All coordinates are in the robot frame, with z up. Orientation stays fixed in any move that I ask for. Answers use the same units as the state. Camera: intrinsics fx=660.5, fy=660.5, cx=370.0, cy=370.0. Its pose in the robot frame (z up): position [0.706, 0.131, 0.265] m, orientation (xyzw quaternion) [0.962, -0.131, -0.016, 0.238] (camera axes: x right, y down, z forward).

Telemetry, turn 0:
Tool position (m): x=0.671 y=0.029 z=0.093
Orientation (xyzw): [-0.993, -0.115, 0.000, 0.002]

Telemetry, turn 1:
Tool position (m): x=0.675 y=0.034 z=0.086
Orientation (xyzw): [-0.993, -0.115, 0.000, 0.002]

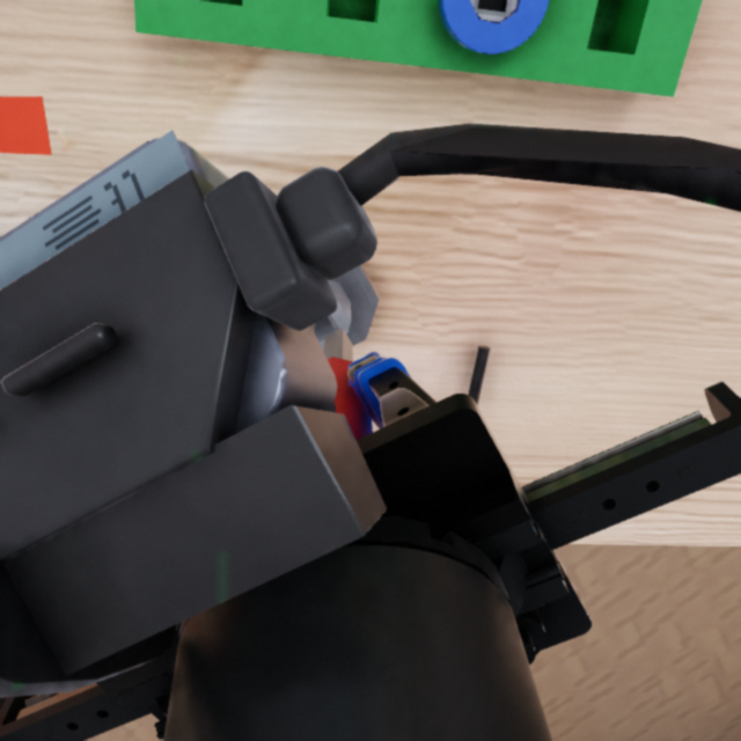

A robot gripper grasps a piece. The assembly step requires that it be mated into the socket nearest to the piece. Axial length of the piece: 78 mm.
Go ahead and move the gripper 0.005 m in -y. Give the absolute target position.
x=0.675 y=0.029 z=0.086

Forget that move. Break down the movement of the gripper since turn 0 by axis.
x=0.004 y=0.005 z=-0.007
